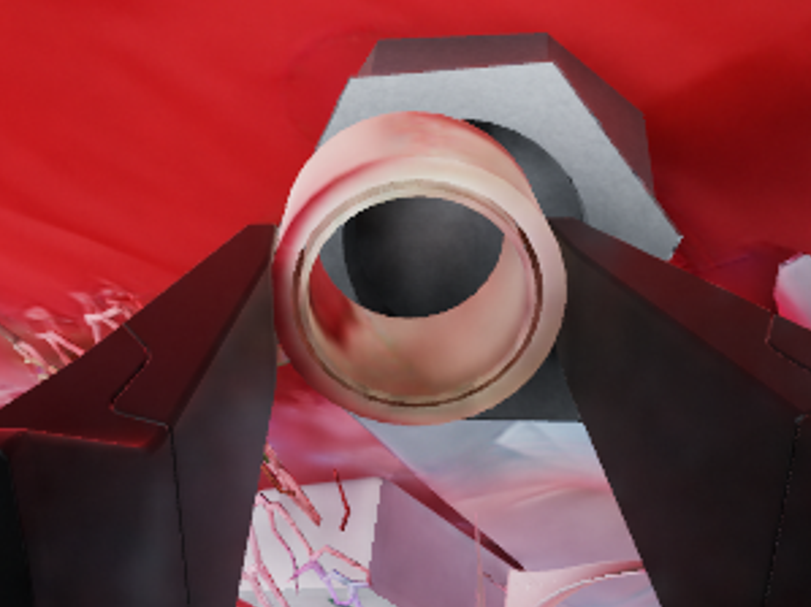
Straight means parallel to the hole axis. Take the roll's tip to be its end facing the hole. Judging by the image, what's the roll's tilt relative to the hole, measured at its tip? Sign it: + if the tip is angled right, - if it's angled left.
-9°

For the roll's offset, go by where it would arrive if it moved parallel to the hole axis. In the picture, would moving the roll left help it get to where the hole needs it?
No

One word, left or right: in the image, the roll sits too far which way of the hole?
left

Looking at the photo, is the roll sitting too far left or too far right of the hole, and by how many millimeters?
Too far left, 7.1 mm

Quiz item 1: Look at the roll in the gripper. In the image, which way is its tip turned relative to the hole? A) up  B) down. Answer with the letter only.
A

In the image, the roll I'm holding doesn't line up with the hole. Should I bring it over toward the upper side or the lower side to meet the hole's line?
lower

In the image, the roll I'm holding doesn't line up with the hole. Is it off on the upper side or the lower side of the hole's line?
upper
